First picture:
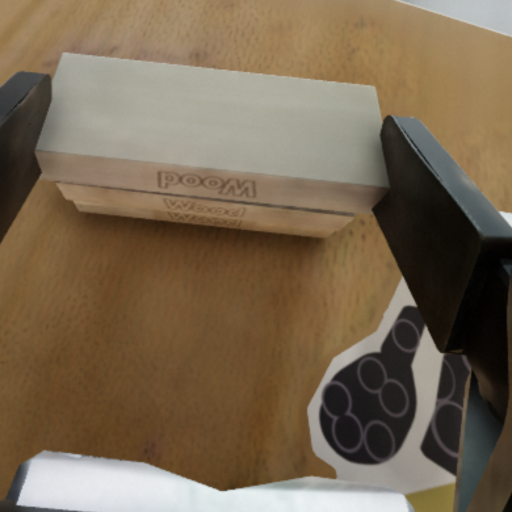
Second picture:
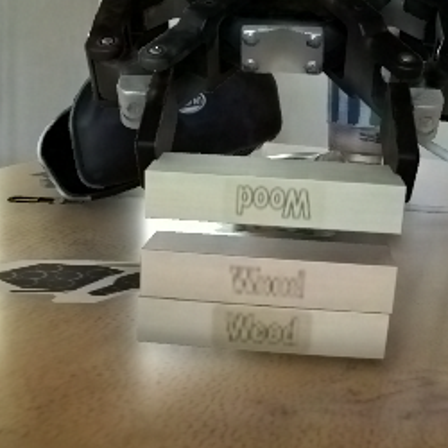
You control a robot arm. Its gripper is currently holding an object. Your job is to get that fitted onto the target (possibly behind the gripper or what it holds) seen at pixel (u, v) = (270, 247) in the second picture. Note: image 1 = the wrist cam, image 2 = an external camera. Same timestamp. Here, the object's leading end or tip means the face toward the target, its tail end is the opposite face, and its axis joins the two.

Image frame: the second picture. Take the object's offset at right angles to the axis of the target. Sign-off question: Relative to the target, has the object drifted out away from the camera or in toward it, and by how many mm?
Out away from the camera, 2.3 mm

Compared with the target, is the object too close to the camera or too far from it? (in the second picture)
Too far

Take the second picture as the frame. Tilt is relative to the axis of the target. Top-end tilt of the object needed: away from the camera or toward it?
The top end needs tilting 5° away from the camera.

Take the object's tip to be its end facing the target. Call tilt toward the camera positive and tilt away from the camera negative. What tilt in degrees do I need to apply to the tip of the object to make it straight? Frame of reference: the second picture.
+5°
